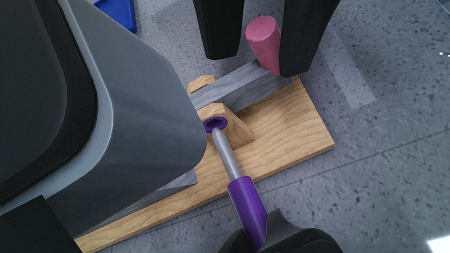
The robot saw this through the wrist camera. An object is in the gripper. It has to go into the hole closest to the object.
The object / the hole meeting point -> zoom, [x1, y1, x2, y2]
[170, 80, 270, 180]
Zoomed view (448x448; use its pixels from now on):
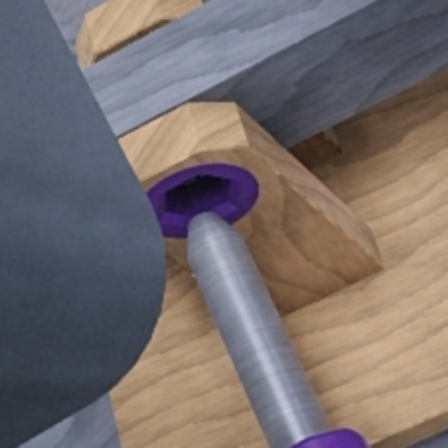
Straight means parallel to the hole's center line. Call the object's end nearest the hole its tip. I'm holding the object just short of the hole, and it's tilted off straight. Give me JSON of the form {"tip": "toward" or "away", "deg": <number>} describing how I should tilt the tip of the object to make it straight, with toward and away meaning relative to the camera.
{"tip": "away", "deg": 5.5}
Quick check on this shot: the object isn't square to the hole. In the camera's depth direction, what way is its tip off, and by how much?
Toward the camera, 5.5°
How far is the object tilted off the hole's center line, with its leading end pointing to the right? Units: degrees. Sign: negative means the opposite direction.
-7.0
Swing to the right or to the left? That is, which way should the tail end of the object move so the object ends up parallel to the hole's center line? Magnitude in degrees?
7.0 degrees left
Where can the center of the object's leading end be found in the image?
(202, 219)
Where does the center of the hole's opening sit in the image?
(199, 200)
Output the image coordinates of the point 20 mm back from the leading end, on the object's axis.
(258, 344)
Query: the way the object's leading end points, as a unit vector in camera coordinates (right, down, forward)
[-0.38, -0.81, 0.46]
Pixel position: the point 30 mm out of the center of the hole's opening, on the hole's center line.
(254, 391)
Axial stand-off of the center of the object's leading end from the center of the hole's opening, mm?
3 mm
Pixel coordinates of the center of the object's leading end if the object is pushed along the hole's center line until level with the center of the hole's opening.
(197, 201)
